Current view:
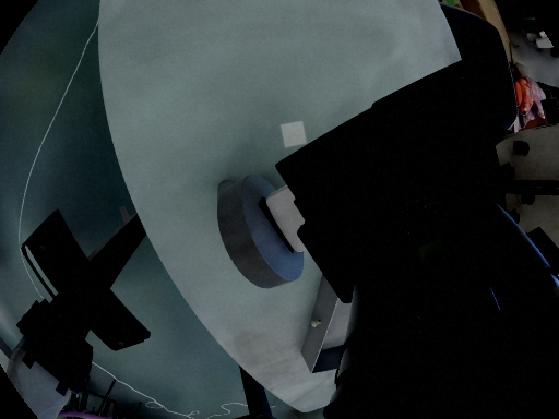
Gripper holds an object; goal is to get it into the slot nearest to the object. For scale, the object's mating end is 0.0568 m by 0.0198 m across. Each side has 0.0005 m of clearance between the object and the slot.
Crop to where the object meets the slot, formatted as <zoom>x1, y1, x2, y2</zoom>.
<zoom>220, 160, 330, 270</zoom>
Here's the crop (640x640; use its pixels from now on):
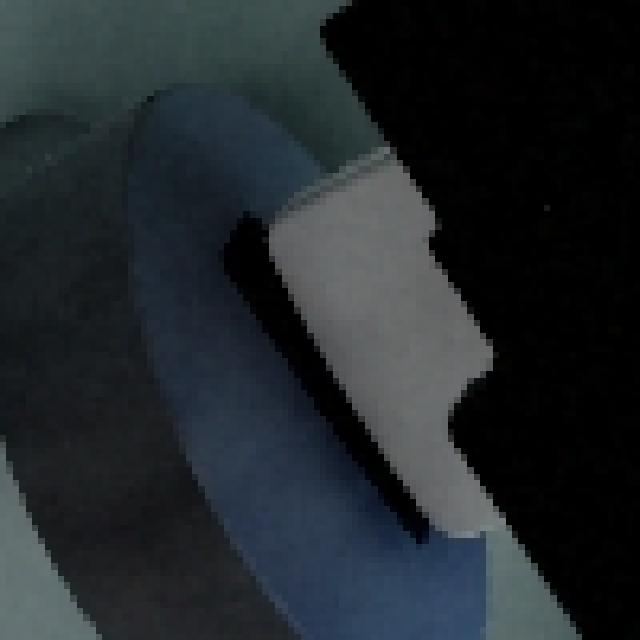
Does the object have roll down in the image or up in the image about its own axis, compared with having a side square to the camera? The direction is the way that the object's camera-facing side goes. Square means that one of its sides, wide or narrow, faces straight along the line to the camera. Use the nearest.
Down
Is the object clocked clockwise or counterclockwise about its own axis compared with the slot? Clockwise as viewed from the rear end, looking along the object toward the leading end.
Clockwise
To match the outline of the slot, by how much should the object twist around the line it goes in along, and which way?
Anticlockwise, 9°.
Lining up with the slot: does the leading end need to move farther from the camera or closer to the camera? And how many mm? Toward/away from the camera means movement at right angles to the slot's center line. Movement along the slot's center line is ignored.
Hard to tell from this view: somewhere between 5 mm closer and 7 mm farther. I'd look again from closer, or from another side.
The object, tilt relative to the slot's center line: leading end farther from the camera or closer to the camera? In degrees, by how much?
Farther, 1 degree
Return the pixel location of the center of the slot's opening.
[336, 380]
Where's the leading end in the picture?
[357, 373]
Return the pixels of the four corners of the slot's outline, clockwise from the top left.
[246, 200], [432, 475], [423, 555], [218, 263]
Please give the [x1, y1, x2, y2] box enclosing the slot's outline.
[218, 200, 432, 555]
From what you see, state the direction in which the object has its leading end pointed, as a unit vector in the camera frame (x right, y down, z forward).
[-0.84, 0.41, 0.36]
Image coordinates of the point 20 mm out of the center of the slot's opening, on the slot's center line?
[451, 329]
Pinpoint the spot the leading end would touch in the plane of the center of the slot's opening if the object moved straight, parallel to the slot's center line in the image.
[333, 384]
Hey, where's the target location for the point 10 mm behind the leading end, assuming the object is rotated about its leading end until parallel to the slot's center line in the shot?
[415, 348]
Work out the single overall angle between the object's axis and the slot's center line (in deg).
1 degree
